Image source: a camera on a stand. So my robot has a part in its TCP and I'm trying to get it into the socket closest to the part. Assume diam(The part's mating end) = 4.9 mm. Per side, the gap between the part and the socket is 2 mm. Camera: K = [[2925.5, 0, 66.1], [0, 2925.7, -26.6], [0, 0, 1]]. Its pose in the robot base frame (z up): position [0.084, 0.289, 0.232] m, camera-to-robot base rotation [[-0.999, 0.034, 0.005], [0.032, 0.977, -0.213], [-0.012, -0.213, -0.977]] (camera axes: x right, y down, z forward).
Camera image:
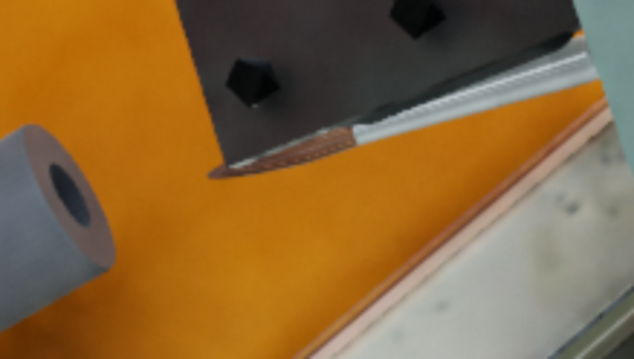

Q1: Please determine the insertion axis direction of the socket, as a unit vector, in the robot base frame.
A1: [0.85, 0.41, -0.34]
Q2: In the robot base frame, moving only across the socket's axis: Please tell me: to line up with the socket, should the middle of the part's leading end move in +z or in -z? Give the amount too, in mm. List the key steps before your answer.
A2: Move down in the image ≈ -6.3 mm, along [-0.47, 0.87, -0.12]
Move away from the camera ≈ -0.1 mm, along [-0.25, -0.26, -0.93]
z: -6.3 × -0.12 + -0.1 × -0.93 = 0.8 mm
Final answer: +z, 0.8 mm
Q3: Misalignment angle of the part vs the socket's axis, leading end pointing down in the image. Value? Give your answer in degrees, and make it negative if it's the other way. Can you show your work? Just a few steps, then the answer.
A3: Leading end at (207, 176)
30 mm back along its center line: (446, 102)
If it were straight, that would be at (422, 52)
The difference has a component of 55.4 px down in the image
At about 8.53 px/mm, that's 55.4 / 8.53 = 6.5 mm
Its back end leans asin(6.5 / 30) = 13° that way, so its leading end points up in the image
Final answer: -13
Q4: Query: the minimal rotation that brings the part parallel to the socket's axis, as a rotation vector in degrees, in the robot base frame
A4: [2, 6, 11]
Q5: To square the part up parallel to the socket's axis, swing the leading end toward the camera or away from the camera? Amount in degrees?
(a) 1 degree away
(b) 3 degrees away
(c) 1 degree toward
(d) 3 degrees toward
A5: b
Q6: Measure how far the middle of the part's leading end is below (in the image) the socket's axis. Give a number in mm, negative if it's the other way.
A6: 6.3
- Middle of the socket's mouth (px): (70, 195)
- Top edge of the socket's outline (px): (51, 163)
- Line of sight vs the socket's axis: 74 degrees
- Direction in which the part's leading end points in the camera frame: [-0.93, 0.31, 0.20]
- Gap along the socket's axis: 16.1 mm
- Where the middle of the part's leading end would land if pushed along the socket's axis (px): (96, 240)
